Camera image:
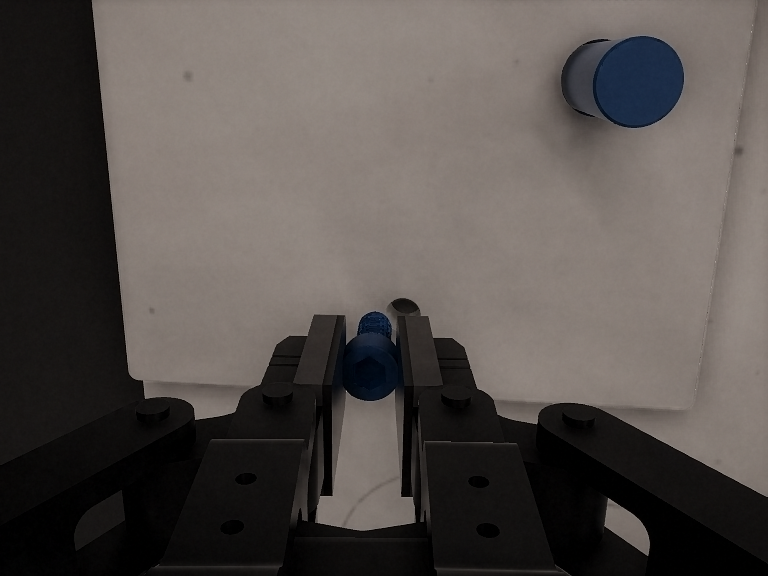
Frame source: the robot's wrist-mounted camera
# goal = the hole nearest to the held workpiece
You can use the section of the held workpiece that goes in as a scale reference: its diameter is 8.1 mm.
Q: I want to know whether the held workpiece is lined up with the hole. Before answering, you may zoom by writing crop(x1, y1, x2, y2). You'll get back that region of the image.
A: crop(310, 260, 470, 420)
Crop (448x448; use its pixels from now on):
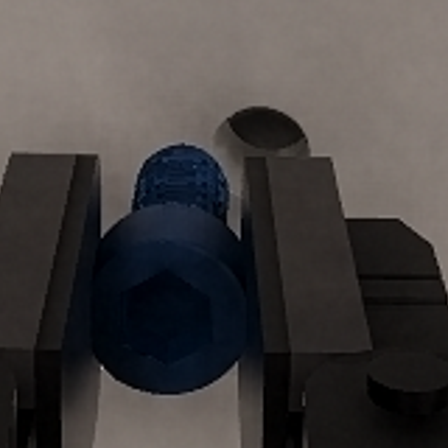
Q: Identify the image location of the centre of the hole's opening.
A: [259, 154]
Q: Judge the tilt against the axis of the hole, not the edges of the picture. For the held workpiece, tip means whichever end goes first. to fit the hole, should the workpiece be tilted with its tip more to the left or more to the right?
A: right
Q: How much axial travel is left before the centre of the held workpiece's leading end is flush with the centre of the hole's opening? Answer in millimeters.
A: 9.8 mm
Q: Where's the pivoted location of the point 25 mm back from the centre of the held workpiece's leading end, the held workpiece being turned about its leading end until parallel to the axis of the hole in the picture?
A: [146, 303]
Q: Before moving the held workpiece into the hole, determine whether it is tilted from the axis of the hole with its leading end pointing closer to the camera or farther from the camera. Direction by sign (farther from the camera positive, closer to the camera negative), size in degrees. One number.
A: 1
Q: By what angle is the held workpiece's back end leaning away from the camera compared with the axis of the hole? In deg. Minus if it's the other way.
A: -1
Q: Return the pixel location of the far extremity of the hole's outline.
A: [247, 199]
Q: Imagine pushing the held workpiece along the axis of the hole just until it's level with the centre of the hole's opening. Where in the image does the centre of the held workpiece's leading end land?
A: [193, 151]
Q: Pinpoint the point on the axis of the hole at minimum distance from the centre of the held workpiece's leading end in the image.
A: [251, 192]
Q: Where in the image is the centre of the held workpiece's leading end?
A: [182, 188]
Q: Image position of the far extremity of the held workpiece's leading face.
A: [171, 231]
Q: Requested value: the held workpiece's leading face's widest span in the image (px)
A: 94 px
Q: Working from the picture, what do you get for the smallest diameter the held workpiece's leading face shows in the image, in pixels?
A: 87 px
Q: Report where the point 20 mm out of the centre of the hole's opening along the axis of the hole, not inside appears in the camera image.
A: [242, 235]
